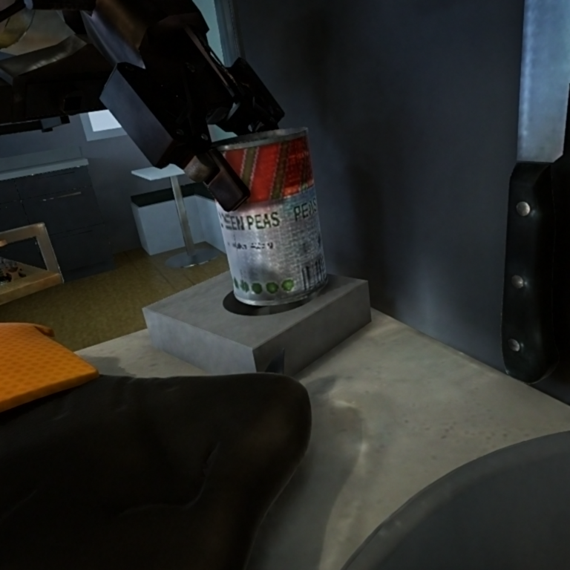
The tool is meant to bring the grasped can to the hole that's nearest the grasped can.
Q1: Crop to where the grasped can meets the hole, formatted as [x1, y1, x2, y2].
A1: [130, 90, 450, 410]
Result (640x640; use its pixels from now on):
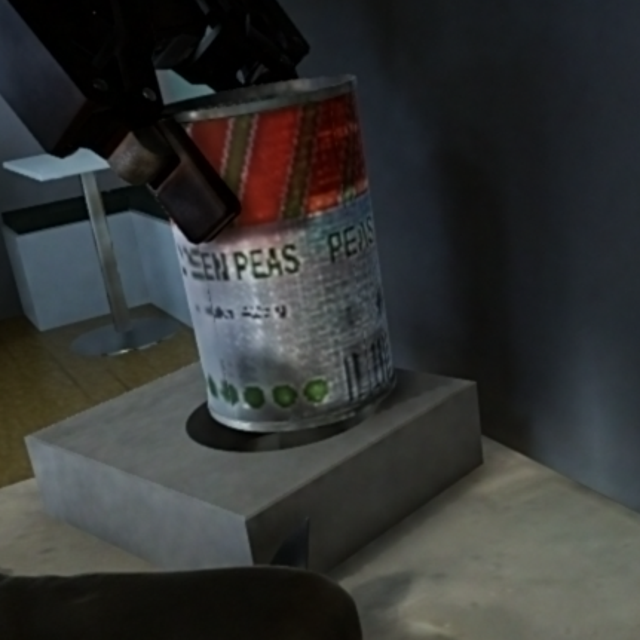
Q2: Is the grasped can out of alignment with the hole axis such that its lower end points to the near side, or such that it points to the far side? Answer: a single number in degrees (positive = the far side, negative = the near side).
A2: +1
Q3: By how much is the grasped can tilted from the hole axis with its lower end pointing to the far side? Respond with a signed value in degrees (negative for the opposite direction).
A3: +1
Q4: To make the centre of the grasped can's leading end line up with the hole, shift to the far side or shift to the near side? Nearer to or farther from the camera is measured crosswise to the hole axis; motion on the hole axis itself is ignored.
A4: Near side
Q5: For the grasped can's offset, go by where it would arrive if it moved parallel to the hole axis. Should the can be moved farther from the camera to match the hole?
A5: No
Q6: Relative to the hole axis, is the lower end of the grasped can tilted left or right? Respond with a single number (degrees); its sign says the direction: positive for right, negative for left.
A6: +1
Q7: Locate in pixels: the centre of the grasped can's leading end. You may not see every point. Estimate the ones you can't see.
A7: [302, 390]
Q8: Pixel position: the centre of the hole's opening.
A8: [282, 409]
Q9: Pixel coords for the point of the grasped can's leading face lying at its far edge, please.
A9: [296, 358]
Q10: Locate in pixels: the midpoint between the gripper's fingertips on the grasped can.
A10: [291, 217]
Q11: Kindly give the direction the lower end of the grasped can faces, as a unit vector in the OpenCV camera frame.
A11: [0.16, 0.91, 0.38]
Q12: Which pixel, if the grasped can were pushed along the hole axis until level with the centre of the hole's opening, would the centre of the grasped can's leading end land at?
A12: [303, 397]
